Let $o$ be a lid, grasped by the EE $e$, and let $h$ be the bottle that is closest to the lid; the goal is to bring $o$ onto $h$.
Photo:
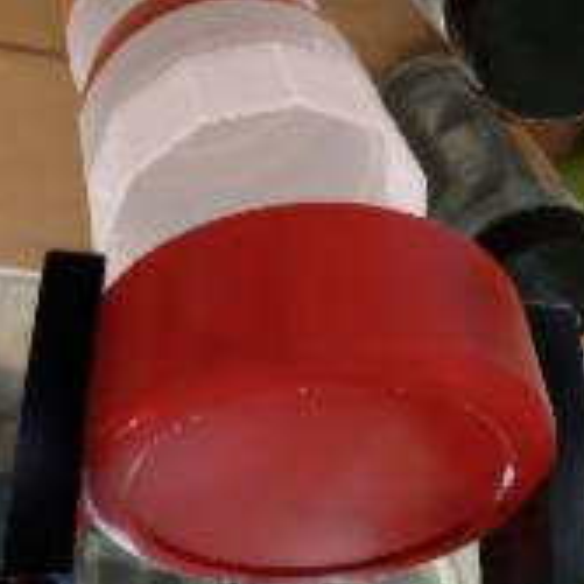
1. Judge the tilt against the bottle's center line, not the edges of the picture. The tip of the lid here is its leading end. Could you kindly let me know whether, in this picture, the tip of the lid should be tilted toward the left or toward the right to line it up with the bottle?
The tip should be tilted toward the left.
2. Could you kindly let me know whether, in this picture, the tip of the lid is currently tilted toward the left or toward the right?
The tip is tilted toward the right.
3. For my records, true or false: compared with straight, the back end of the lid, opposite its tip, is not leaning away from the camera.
False
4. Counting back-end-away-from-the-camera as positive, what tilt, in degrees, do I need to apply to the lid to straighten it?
-2 degrees
